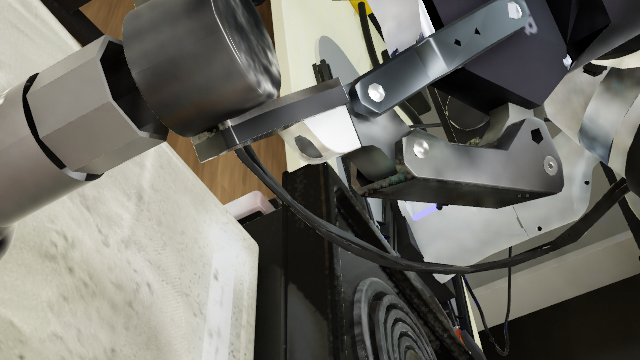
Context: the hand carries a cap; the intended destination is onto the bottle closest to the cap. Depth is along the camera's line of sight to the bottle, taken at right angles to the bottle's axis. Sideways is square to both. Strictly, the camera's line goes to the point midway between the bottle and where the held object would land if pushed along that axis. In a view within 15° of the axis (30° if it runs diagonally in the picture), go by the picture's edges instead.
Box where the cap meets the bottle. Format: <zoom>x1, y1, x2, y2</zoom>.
<zoom>80, 0, 300, 220</zoom>
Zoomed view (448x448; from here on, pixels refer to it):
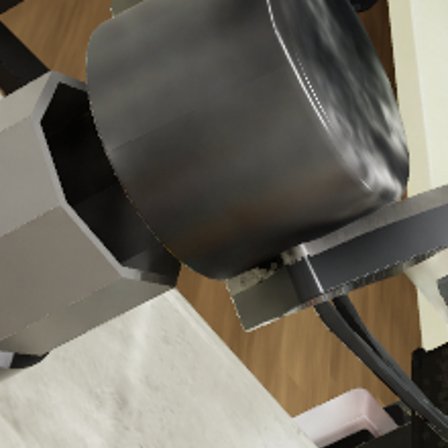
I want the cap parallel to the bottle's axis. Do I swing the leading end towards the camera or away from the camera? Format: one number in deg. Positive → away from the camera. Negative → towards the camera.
1
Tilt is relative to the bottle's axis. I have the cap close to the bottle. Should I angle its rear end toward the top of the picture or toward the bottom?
Top
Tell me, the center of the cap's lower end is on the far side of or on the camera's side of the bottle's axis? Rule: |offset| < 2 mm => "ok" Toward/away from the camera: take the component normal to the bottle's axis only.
Far side
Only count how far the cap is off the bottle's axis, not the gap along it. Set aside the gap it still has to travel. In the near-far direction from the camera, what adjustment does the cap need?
Move it nearer the camera.
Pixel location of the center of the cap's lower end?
[169, 152]
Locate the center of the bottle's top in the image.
[114, 179]
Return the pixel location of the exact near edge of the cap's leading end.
[114, 182]
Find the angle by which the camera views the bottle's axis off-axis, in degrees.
63
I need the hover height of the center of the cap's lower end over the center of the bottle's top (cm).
0.62
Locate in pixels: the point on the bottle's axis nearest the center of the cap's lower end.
[157, 156]
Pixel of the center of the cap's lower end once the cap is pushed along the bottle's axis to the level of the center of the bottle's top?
[127, 174]
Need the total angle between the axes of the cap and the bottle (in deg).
3
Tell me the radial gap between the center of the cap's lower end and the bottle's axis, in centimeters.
0.37
